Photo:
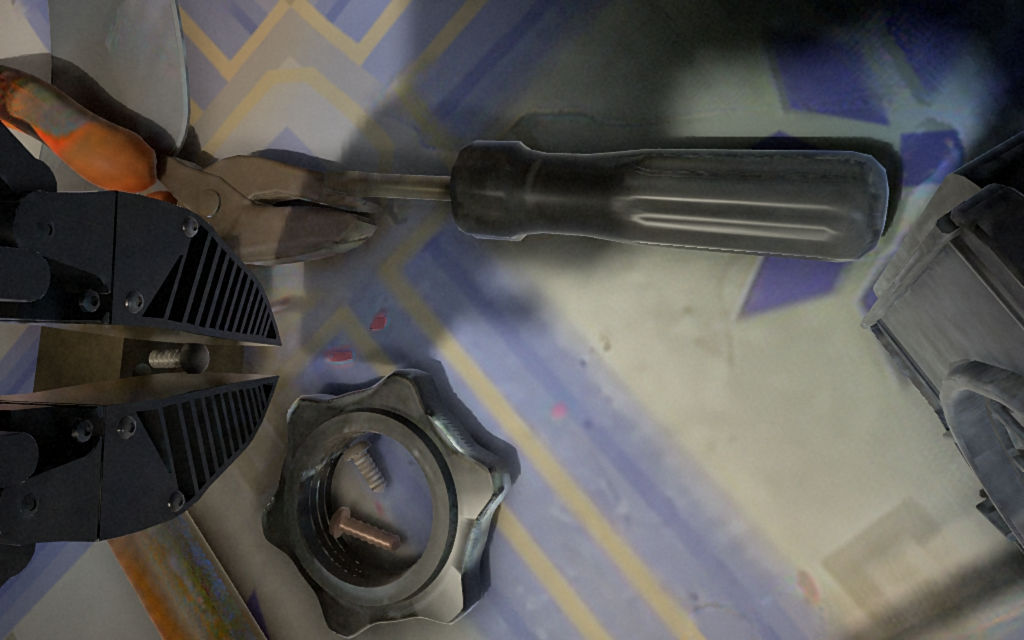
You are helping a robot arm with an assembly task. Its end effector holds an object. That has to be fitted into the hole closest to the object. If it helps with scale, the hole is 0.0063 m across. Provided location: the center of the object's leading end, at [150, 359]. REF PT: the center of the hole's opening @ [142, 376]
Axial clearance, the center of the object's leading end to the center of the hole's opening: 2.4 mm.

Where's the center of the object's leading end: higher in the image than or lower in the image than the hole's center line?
higher

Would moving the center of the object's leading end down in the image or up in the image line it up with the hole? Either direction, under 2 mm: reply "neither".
down

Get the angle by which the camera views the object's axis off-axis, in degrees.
44°

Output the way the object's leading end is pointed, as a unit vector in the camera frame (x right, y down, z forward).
[-0.94, 0.04, 0.35]

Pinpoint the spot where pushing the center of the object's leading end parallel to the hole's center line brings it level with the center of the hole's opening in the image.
[142, 359]
